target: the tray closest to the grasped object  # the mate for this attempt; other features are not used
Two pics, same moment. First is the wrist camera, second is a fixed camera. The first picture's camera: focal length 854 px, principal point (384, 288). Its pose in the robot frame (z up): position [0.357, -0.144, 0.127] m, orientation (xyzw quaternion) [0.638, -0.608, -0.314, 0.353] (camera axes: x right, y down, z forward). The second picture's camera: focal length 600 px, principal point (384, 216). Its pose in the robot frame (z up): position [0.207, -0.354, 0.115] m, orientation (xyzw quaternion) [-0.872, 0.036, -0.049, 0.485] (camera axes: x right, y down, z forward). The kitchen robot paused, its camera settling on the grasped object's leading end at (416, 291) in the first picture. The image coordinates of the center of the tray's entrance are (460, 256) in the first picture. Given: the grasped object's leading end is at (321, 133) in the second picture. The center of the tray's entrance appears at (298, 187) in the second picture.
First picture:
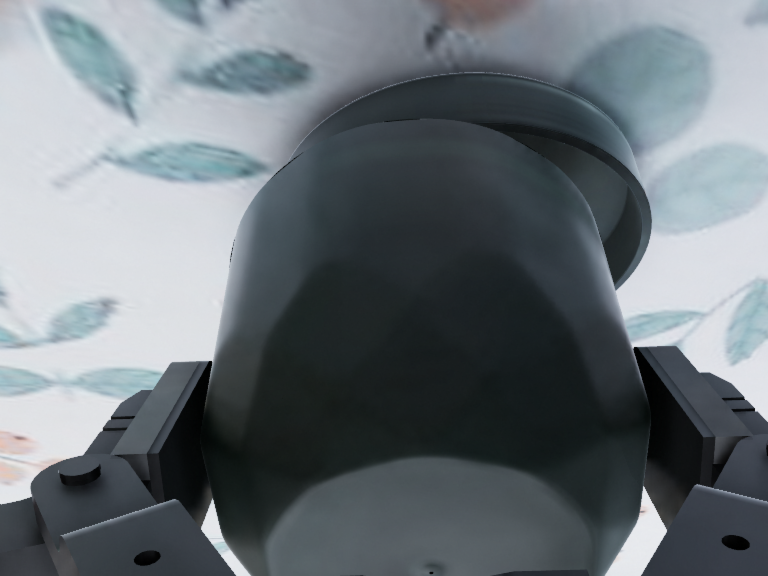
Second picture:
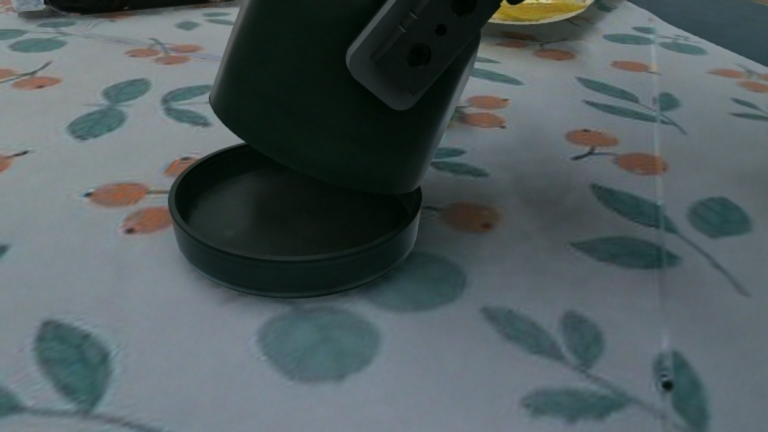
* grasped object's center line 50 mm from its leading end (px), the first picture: (426, 475)
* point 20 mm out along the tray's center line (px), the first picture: (467, 333)
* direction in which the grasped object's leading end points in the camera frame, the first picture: [0.00, -0.58, 0.82]
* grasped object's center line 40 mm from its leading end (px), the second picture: (366, 21)
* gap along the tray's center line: 14.9 mm
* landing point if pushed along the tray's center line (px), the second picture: (321, 171)
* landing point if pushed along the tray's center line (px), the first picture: (413, 234)
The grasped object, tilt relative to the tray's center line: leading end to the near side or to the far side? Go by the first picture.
far side
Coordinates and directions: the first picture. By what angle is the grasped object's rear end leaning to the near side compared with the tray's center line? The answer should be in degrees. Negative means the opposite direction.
21
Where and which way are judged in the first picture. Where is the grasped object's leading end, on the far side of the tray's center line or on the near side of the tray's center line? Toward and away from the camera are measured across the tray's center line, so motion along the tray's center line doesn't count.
near side
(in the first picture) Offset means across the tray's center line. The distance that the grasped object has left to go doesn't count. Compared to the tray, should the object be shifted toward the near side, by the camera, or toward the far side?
Toward the far side, 9.7 mm.
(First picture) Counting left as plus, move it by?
-9.9 mm
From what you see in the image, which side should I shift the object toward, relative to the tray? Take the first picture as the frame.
The right
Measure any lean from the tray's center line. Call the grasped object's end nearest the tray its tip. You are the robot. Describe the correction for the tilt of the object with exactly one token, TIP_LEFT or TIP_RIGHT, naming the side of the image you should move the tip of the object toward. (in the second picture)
TIP_RIGHT
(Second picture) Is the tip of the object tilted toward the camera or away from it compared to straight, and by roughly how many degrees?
Toward the camera, 3°
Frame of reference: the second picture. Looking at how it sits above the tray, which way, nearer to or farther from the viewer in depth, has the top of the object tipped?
Away from the viewer
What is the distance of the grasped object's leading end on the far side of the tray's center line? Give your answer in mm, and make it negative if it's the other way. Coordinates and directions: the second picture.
11.3
